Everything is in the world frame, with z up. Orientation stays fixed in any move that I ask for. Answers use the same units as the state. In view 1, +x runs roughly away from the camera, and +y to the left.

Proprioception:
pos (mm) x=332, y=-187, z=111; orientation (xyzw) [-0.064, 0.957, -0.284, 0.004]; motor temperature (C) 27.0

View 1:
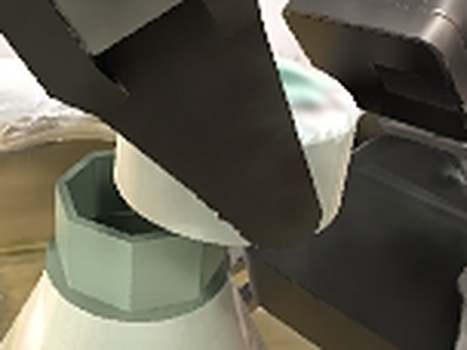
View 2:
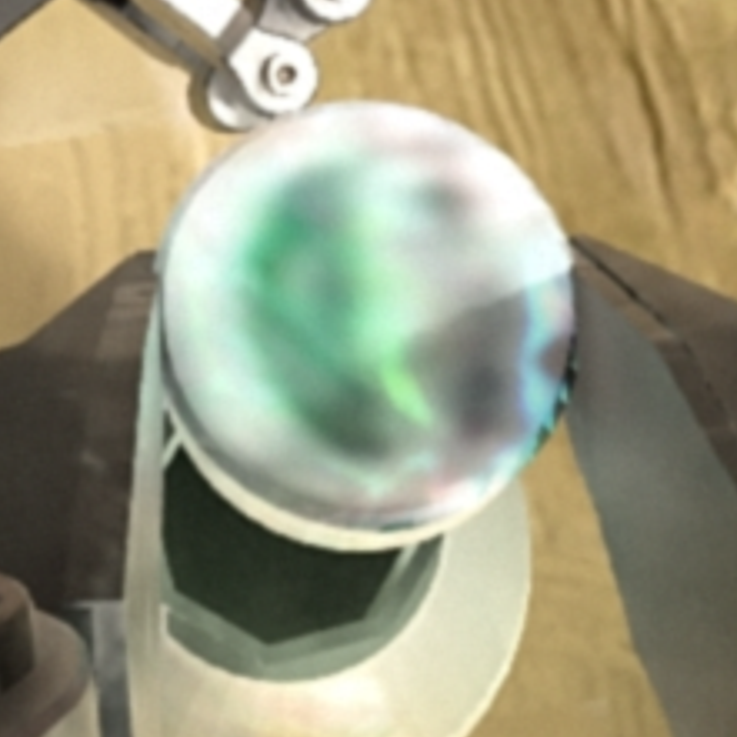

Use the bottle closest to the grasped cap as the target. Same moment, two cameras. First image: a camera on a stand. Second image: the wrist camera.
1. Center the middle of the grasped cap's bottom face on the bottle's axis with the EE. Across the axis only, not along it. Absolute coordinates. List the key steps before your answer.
Now at x=332, y=-187, z=111
Move by x=4, y=12, z=0
x: 332 + 4 = 336
y: -187 + 12 = -175
z: 111 + 0 = 111
Answer: x=336, y=-175, z=111
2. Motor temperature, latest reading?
27.0 C
